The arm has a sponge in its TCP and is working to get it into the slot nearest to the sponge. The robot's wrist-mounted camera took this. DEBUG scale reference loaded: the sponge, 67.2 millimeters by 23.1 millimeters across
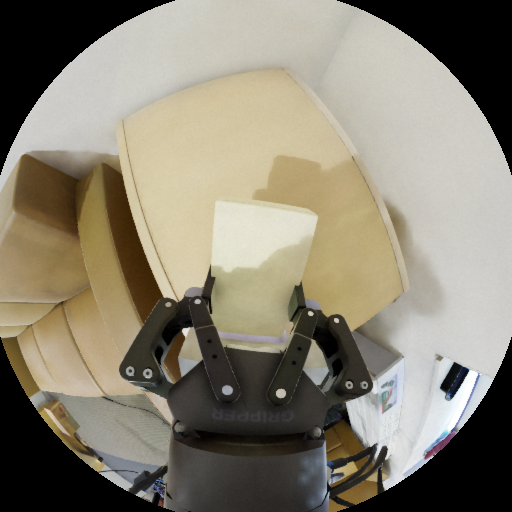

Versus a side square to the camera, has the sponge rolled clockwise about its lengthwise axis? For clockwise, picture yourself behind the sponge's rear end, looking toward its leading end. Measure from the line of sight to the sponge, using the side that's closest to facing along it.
No
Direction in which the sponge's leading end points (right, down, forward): [-0.14, 0.90, 0.41]
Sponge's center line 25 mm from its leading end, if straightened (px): (250, 305)
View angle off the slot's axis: 49.9°
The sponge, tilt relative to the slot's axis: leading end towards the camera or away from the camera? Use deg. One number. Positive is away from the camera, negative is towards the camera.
7.6
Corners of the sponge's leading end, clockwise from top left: (214, 314), (279, 321), (282, 337), (210, 331)
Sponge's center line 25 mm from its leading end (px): (250, 307)
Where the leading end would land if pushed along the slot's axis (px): (246, 330)
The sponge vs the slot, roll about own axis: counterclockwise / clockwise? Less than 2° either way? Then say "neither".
neither
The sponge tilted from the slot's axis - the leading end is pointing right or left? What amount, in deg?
0.7° left
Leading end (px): (246, 326)
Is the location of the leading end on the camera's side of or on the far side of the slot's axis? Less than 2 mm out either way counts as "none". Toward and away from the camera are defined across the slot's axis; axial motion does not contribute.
none
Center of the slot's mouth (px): (250, 331)
